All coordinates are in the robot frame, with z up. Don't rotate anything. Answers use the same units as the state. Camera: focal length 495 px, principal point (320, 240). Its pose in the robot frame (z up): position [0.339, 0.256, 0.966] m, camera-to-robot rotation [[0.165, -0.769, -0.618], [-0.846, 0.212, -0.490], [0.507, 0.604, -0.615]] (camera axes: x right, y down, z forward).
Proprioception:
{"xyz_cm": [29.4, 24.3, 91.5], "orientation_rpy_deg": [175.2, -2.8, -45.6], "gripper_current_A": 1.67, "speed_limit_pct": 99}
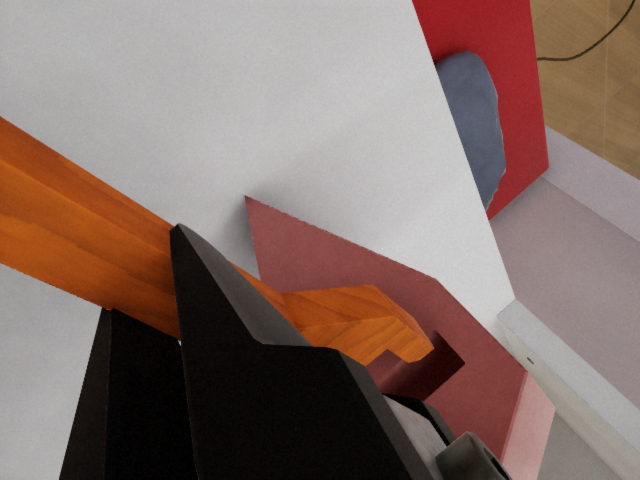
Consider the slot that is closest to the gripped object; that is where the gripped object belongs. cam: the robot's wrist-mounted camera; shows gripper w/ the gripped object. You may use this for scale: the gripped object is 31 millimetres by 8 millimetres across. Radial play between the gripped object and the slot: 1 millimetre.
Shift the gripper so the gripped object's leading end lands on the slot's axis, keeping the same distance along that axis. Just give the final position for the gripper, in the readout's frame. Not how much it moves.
[29.4, 24.3, 91.5]
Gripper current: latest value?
1.67 A
